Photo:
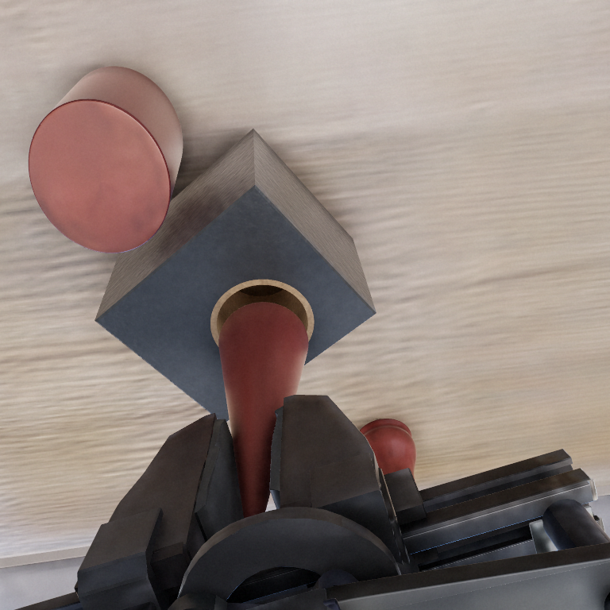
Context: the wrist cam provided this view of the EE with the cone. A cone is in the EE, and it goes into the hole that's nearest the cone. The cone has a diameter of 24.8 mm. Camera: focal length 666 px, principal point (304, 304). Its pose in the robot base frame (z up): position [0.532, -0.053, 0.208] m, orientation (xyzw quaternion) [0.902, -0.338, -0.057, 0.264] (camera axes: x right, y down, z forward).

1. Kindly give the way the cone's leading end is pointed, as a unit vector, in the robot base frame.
[-0.09, -0.17, -0.98]
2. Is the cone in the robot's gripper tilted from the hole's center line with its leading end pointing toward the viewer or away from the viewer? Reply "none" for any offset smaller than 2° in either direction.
away
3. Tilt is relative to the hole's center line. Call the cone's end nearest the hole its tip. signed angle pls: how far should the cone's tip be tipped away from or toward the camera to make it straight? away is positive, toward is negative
-11°
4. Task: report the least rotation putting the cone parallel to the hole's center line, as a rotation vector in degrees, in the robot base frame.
[10, -5, 0]
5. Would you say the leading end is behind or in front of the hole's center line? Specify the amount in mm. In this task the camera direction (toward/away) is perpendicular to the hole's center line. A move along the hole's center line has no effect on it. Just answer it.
3 mm behind
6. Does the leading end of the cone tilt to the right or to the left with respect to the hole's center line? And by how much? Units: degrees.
2° right
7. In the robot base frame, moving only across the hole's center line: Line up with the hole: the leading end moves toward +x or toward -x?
+x
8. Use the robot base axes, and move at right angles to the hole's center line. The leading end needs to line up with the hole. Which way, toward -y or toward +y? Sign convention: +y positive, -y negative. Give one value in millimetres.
2
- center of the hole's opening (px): (262, 324)
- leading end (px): (263, 343)
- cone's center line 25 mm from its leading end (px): (261, 385)
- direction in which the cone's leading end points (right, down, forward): [-0.03, -0.35, 0.94]
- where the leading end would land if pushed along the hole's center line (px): (263, 333)
